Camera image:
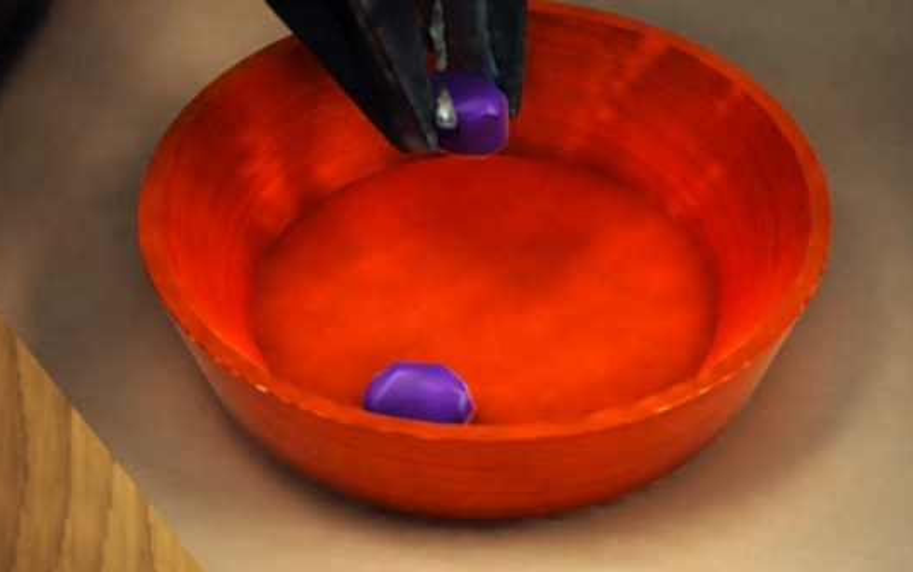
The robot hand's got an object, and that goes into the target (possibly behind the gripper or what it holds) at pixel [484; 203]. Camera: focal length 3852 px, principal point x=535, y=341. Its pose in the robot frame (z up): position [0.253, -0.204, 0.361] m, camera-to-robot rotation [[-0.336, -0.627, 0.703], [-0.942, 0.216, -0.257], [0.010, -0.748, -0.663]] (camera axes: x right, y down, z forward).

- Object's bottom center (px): x=460, y=142
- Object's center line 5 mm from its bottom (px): x=459, y=110
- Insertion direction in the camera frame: [-0.01, 0.75, 0.66]
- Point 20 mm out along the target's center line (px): x=485, y=88
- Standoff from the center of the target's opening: 6.1 mm
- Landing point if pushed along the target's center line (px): x=460, y=176

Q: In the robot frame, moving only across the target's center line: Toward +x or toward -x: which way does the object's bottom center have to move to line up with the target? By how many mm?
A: -x, 6.6 mm

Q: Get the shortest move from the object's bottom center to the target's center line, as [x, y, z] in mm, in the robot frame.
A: [-6.6, -1.3, 0.0]

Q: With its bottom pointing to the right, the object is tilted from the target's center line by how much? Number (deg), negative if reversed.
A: 2

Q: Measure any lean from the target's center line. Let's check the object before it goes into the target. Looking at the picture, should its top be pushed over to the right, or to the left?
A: Right

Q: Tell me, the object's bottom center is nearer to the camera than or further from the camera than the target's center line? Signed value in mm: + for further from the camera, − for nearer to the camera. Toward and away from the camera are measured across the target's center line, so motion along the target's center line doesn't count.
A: 5.8

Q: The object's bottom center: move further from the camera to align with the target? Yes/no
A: No

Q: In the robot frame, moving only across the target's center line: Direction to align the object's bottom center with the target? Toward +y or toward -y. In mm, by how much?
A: -y, 1.3 mm

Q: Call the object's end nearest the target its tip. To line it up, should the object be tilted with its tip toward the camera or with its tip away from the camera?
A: Tilt it 9° with its tip away from the camera.

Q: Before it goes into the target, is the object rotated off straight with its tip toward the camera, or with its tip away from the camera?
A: It's rotated with its tip toward the camera.

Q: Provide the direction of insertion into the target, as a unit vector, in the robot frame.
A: [0.00, 0.00, -1.00]

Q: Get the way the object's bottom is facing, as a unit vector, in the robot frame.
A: [-0.16, 0.02, -0.99]
